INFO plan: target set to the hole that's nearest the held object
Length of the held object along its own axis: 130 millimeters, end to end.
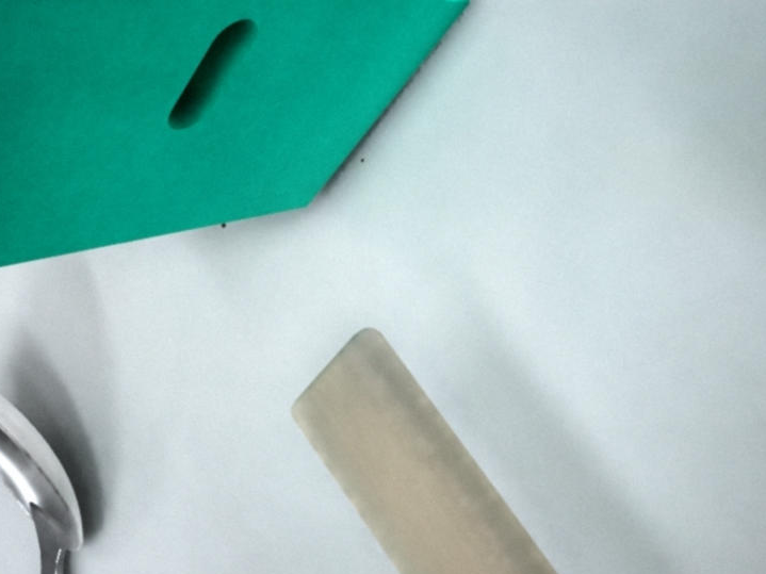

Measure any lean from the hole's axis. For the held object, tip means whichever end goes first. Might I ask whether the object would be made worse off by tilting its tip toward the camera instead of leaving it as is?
No

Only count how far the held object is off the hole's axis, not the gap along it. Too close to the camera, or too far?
Too far.

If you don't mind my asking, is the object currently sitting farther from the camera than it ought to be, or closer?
farther

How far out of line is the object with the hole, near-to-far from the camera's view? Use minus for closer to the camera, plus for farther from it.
+4.6 mm

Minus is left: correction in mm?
7.3 mm

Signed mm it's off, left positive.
7.3 mm
